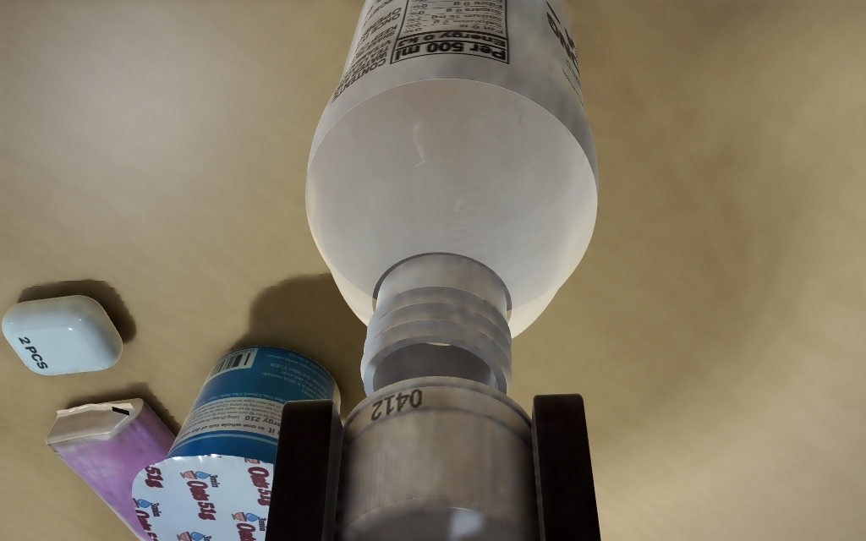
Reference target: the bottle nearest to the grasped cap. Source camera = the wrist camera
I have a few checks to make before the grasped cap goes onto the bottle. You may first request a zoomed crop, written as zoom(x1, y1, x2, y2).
zoom(240, 211, 570, 541)
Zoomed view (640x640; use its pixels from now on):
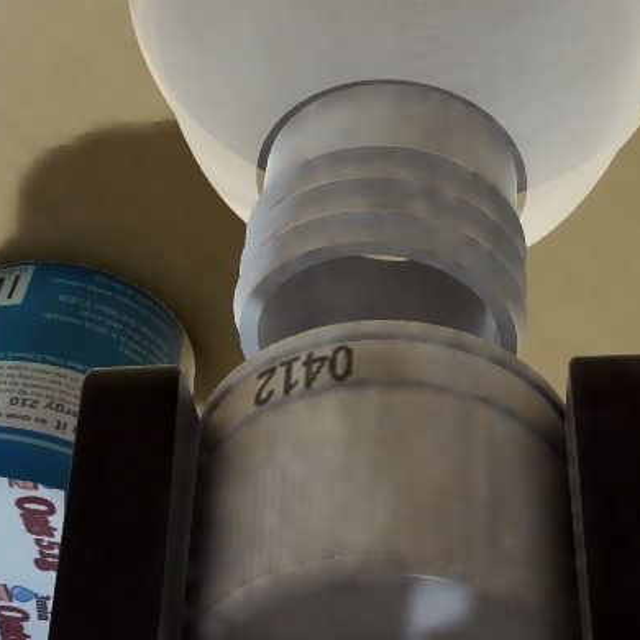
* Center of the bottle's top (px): (377, 342)
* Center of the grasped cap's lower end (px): (385, 462)
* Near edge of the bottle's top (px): (385, 240)
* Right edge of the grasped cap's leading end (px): (579, 472)
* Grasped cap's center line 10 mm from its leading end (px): (384, 558)
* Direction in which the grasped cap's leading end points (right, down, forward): [0.02, -0.57, 0.82]
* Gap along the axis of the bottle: 13.3 mm
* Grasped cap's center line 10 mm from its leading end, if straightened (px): (378, 564)
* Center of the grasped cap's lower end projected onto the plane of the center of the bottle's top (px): (394, 343)
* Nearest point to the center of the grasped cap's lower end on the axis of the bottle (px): (367, 461)

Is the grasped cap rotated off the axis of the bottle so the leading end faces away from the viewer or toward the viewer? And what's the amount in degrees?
Away, 5°

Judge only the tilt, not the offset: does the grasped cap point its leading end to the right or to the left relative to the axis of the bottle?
Left

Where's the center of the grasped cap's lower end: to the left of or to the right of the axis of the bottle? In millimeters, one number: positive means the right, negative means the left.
1.5

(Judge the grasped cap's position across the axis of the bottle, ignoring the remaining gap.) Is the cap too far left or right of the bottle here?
right
